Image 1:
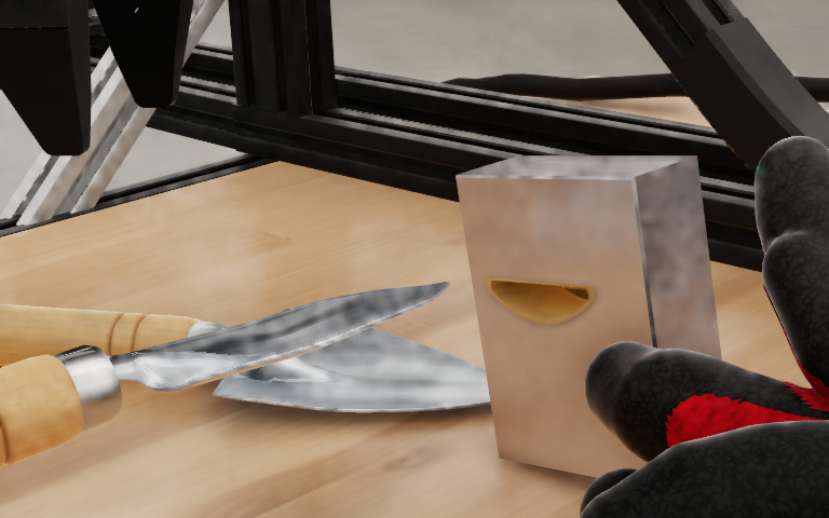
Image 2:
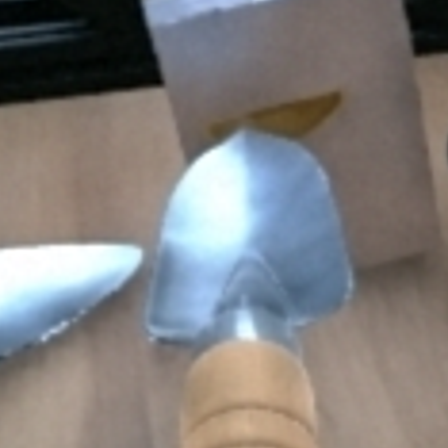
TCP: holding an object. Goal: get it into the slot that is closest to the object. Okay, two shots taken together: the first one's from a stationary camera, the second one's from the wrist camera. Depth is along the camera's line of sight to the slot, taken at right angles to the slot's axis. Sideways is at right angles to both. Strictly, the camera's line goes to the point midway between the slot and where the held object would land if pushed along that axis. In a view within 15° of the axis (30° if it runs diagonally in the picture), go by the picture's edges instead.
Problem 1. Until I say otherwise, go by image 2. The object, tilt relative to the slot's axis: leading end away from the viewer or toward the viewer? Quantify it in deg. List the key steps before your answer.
Leading end at (244, 130)
50 mm back along its center line: (248, 268)
If it were straight, that would be at (289, 249)
The difference has a component of 4.1 px away from the viewer
At about 5.63 px/mm, that's 4.1 / 5.63 = 0.7 mm
Its back end leans asin(0.7 / 50) = 1° that way, so its leading end points toward the viewer
So: toward, 1 degree

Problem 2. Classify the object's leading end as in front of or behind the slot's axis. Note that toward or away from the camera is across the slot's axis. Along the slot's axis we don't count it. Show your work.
Image 2: leading end at (244, 130), slot at (278, 126)
Image 1: leading end at (448, 283), slot at (540, 303)
Let g be the gap along the axis, d the offset away from image 2's camera, and s the offset to the right in image 2
s ≈ -6.5 mm
In image 2 it looks -1.9 mm out along the axis: 0.4 g + 0.92 d + 0.03 s = -1.9
In image 1 it looks 16.1 mm out along the axis: 0.73 g + 0.13 d - 0.67 s = 16.1
Solving: g = 17.8 mm, d = -9.6 mm
So: in front

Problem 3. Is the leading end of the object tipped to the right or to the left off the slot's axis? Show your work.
Leading end at (244, 130)
50 mm back along its center line: (248, 268)
If it were straight, that would be at (289, 249)
The difference has a component of 45.5 px to the left
At about 6.44 px/mm, that's 45.5 / 6.44 = 7.1 mm
Its back end leans asin(7.1 / 50) = 8° that way, so its leading end points to the right
So: right
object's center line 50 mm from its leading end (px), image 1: (240, 357)
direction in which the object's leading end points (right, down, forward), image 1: [0.81, -0.28, 0.52]
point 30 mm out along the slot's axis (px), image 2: (304, 185)
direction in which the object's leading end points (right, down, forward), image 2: [0.00, -0.51, 0.86]
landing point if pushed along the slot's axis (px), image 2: (232, 97)
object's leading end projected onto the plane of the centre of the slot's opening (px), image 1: (508, 261)
